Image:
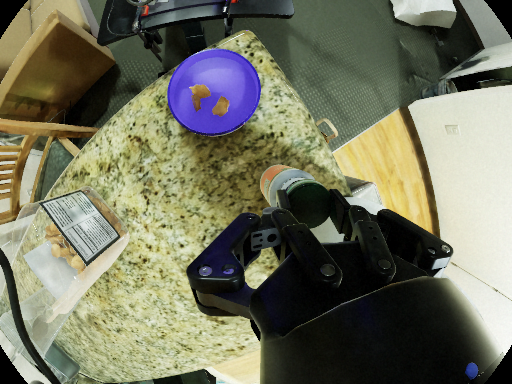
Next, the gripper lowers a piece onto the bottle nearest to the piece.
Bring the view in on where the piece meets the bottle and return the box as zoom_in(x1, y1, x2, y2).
zoom_in(250, 150, 350, 250)
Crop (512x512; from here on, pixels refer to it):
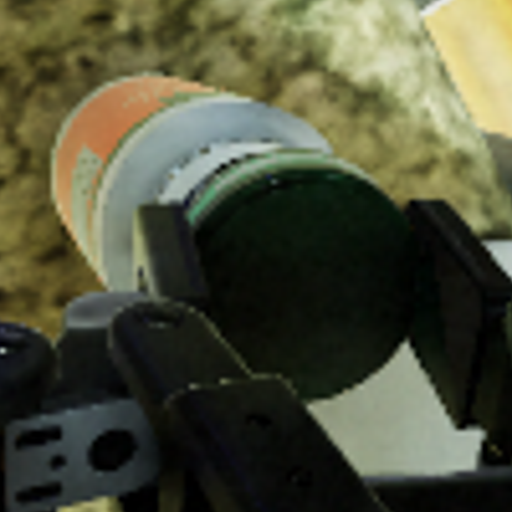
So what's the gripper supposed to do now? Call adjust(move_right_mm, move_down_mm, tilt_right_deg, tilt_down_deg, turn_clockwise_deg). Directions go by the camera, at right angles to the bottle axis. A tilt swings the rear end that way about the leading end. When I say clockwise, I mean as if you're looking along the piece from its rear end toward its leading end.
adjust(-1.7, 0.7, 8, -7, 0)
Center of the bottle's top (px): (269, 261)
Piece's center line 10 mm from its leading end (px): (299, 286)
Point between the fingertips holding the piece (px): (288, 251)
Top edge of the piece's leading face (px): (296, 147)
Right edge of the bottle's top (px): (370, 258)
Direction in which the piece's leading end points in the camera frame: [0.04, -0.31, 0.95]
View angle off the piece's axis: 24°
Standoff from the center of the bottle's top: 4.5 mm
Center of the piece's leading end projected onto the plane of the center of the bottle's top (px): (278, 257)
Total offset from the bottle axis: 1.8 mm
